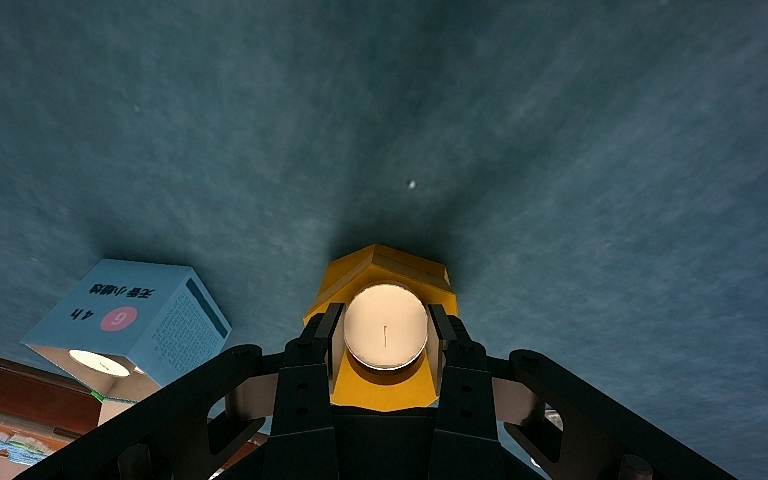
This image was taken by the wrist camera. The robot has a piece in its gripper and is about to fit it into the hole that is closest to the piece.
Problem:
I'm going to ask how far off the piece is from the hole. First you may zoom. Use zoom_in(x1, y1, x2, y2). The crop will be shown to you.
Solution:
zoom_in(260, 160, 520, 420)
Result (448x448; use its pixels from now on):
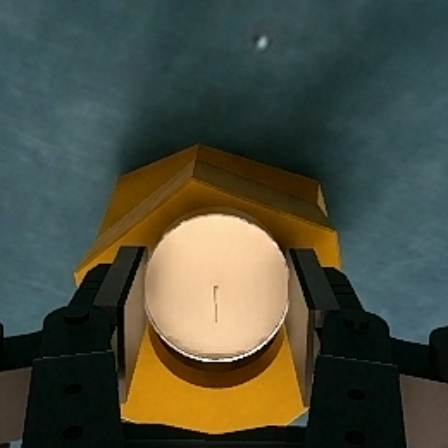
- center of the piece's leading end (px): x=216, y=273
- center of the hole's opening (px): x=216, y=324
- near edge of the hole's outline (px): x=217, y=257
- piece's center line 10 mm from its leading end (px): x=216, y=282
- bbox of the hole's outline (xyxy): [147, 257, 285, 388]
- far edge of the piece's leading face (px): x=216, y=340
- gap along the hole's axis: 4.6 mm
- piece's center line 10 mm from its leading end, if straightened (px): x=216, y=287
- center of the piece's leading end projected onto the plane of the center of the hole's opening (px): x=216, y=267

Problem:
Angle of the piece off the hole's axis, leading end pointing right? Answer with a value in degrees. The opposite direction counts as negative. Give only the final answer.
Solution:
0

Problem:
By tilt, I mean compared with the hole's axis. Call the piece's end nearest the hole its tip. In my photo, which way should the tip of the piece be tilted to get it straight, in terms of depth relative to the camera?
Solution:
Toward the camera

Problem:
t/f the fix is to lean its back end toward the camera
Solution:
false

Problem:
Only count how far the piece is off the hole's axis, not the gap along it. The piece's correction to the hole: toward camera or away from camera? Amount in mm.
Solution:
Away from camera, 17.3 mm.

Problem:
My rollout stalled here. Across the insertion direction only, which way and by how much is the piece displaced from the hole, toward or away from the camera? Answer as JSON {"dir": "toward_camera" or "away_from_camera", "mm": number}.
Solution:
{"dir": "toward_camera", "mm": 17.3}
